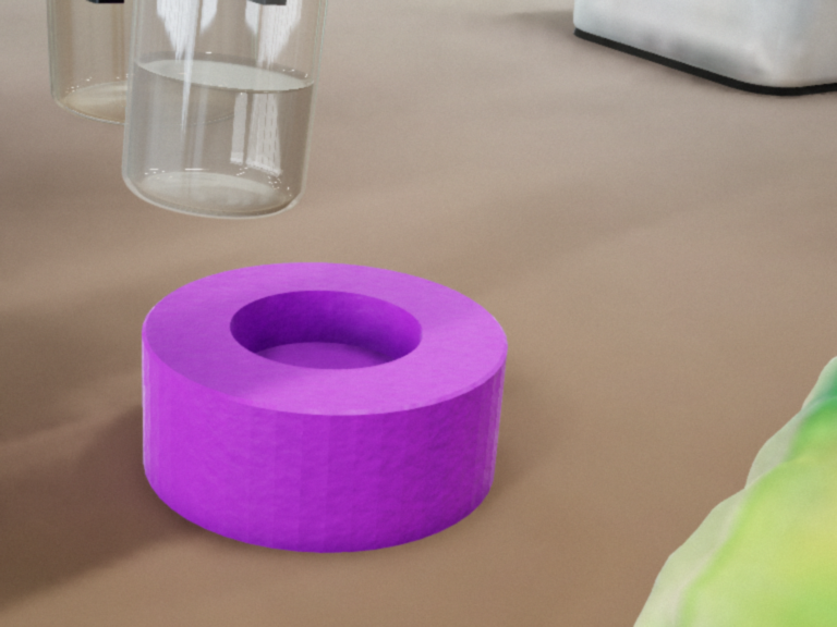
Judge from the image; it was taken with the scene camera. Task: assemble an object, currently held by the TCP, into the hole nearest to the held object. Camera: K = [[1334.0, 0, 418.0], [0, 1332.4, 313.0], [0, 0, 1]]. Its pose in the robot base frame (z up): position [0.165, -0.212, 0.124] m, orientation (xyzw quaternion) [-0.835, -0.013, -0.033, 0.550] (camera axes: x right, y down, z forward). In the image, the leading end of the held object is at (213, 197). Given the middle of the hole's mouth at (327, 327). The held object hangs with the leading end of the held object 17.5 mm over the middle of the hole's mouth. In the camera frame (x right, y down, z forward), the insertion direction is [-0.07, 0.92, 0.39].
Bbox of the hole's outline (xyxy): [230, 290, 422, 369]
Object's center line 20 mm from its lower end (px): (222, 91)
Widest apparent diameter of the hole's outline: 193 px
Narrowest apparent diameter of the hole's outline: 79 px
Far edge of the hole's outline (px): (324, 290)
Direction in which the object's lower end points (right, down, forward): [-0.14, 0.93, 0.34]
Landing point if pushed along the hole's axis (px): (212, 284)
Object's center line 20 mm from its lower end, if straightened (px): (213, 92)

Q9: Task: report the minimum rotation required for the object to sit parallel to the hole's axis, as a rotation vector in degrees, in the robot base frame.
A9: [3, -4, 0]

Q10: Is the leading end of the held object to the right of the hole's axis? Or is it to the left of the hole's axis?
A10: Left

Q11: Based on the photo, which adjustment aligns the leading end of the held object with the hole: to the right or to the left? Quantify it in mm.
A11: Right, 21.4 mm

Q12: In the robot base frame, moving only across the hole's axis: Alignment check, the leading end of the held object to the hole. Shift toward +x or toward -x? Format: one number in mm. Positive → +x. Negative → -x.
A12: 22.8

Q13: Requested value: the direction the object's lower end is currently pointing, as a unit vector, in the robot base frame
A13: [-0.07, -0.06, -1.00]

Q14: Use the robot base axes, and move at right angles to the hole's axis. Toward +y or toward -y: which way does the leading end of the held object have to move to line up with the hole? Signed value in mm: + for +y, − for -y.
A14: -17.2

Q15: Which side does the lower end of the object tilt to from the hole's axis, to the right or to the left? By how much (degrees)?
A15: Left, 4°

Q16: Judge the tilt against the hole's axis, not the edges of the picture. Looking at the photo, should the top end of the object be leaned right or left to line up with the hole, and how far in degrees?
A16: Left, 4°

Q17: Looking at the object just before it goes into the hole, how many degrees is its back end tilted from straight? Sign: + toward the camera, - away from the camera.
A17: -3°

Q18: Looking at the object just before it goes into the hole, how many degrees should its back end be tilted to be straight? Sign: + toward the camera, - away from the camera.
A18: +3°

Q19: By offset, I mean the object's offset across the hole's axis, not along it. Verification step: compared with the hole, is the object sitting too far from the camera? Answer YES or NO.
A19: YES

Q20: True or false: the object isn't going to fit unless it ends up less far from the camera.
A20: True
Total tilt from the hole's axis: 5°
